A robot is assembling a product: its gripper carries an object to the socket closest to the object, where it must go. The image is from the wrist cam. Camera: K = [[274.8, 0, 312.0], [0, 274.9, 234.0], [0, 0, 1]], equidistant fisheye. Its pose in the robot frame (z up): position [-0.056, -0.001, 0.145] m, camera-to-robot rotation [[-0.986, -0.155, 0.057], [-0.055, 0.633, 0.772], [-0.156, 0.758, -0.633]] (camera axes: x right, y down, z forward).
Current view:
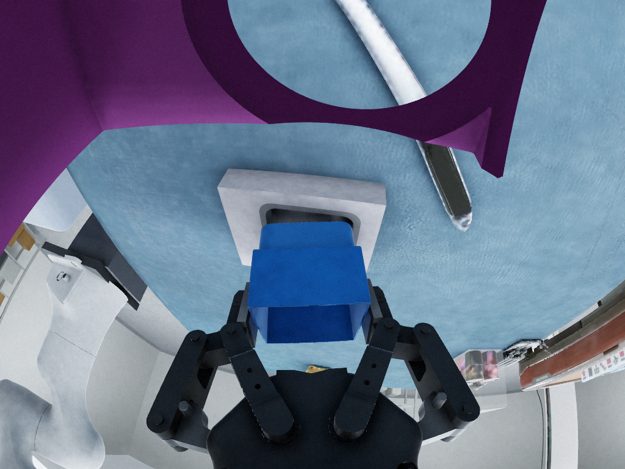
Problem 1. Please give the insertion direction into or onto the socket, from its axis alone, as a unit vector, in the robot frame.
[0.00, 0.00, -1.00]

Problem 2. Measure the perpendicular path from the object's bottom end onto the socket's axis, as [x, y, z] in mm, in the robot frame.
[0.0, 2.8, 0.0]

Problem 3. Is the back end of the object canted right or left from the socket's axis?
right

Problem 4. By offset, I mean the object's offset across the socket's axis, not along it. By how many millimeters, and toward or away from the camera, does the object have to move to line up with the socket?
2.8 mm away from the camera.

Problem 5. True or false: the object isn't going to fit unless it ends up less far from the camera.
False

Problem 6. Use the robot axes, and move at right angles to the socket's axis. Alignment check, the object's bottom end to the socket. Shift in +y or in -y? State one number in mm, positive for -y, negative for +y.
-2.8
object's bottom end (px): (306, 250)
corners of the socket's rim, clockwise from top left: (264, 207), (355, 217), (345, 269), (273, 259)
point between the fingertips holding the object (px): (308, 292)
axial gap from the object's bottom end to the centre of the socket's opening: 10.5 mm
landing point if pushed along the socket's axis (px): (309, 238)
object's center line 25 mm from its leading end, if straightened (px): (300, 280)
